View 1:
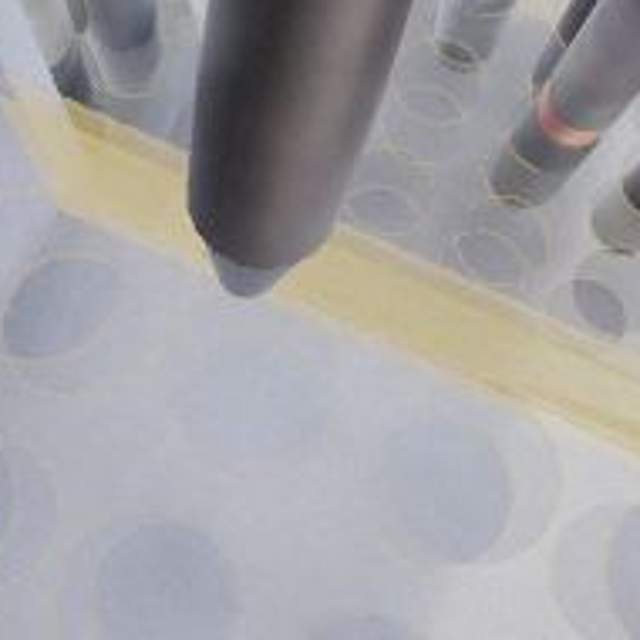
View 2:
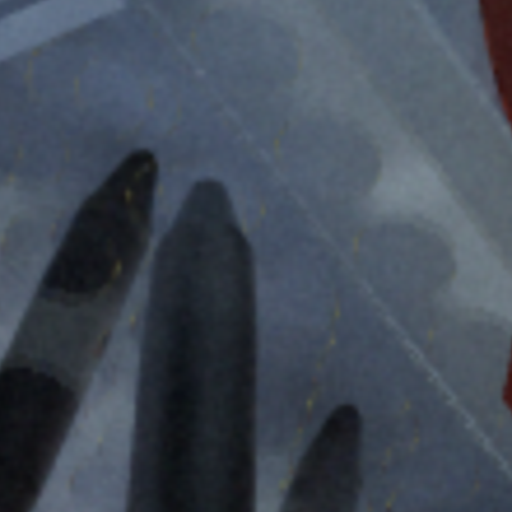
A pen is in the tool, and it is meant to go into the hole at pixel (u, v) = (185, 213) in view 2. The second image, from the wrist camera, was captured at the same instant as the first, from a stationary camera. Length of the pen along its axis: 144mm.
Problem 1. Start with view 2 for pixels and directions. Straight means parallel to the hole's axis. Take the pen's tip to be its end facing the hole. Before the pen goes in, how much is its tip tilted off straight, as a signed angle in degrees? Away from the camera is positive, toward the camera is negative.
+11.3°
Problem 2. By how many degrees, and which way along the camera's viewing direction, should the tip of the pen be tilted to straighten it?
11.3° toward the camera
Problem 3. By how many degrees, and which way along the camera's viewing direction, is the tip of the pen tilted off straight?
11.3° away from the camera
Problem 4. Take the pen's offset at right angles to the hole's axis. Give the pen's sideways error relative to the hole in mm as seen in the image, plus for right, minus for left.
+1.4 mm
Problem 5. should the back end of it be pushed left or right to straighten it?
left
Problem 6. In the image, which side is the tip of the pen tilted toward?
Left
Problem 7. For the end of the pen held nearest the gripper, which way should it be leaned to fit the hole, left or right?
left
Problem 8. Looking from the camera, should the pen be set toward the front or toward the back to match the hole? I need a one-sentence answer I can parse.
It should be set toward the back.
